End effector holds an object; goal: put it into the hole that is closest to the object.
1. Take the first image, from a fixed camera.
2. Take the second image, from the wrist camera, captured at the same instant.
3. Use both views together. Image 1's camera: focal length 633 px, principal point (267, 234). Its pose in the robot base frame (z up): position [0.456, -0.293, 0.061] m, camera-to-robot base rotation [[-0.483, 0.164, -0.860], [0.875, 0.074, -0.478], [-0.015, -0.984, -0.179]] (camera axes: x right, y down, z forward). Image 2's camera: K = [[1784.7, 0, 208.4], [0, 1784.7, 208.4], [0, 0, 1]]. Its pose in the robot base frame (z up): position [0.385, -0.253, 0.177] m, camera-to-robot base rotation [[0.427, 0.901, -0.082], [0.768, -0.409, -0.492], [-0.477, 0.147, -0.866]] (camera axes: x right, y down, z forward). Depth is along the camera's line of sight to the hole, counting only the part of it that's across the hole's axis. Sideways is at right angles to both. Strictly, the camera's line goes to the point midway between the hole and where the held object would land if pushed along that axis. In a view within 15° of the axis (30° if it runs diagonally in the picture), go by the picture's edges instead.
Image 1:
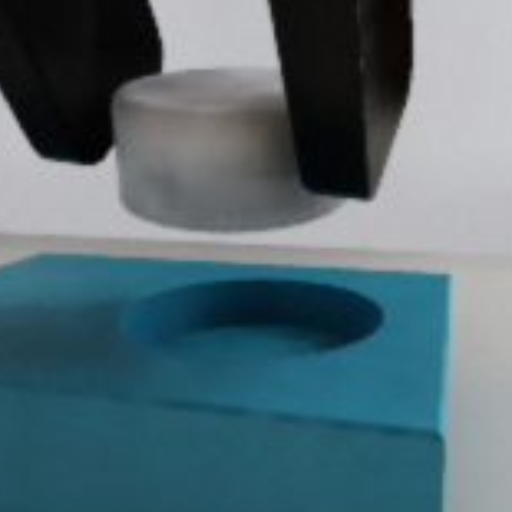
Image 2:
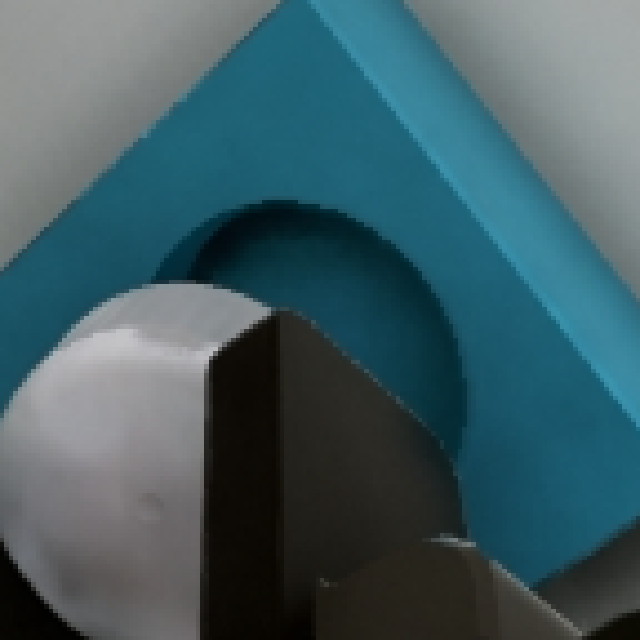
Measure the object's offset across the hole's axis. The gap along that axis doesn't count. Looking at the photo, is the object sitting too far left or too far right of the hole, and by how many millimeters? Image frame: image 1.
Too far left, 2 mm

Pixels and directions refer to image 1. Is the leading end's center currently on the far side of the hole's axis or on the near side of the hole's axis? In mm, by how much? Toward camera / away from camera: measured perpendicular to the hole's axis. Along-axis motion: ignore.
0 mm

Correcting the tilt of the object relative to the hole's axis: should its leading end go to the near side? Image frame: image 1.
yes

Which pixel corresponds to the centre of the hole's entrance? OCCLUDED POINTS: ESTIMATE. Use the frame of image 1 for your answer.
(252, 311)

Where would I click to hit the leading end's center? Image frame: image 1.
(235, 186)

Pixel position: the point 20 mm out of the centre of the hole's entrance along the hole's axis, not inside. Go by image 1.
(248, 153)

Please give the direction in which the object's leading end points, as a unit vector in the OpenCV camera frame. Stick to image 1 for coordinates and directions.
[0.01, 0.91, 0.41]

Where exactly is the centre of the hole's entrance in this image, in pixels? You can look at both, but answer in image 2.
(291, 383)

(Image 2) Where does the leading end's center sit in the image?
(196, 444)

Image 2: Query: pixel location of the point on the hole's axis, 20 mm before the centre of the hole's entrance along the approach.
(182, 441)

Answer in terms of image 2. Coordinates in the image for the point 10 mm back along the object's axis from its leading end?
(159, 495)

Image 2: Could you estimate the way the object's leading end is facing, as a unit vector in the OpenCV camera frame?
[0.28, -0.28, 0.92]

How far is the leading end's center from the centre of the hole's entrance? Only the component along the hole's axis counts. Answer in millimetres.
16 mm

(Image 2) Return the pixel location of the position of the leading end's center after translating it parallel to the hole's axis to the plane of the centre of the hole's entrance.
(281, 398)

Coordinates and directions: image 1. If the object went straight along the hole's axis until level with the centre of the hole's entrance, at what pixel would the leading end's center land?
(238, 311)
